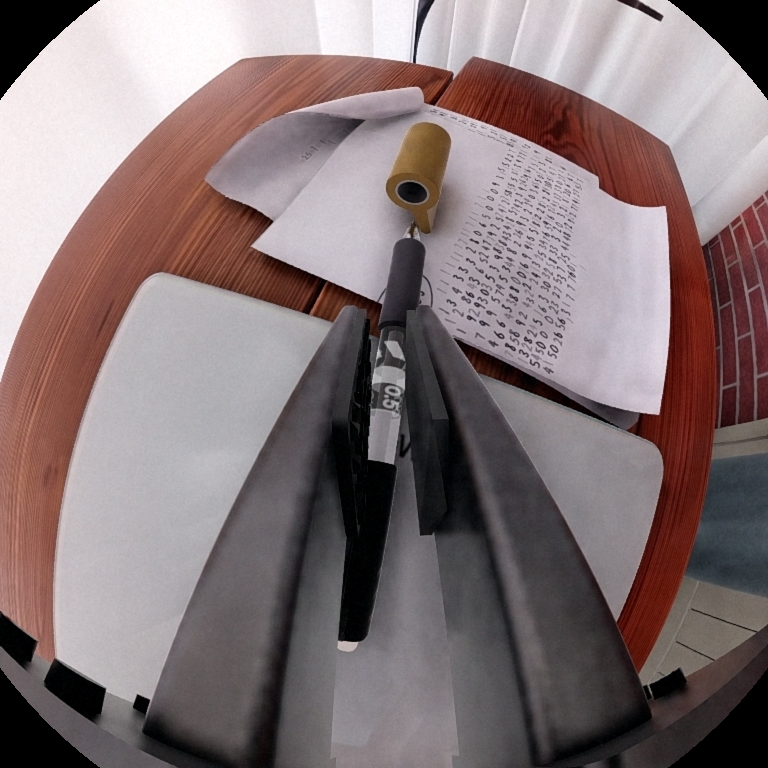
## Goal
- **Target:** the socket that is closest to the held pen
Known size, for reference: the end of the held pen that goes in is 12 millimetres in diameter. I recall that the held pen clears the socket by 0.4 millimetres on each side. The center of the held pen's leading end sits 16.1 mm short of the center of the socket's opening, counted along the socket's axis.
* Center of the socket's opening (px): (412, 192)
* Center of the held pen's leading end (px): (414, 220)
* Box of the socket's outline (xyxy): [397, 181, 427, 203]
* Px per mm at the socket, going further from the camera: 1.6
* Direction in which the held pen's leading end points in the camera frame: [0.15, -0.92, 0.36]
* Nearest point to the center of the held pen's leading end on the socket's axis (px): (404, 218)
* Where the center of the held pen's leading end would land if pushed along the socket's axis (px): (421, 194)
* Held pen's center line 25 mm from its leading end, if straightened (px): (400, 270)

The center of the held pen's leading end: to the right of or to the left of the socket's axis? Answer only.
Right

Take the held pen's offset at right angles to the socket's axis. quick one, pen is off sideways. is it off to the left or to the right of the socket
to the right

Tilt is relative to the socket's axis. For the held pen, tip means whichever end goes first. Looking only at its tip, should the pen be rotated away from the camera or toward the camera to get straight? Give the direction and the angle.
Toward the camera, 8°

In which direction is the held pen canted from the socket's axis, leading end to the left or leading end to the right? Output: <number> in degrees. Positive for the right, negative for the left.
-4

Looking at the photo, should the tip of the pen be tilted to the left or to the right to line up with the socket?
To the right.
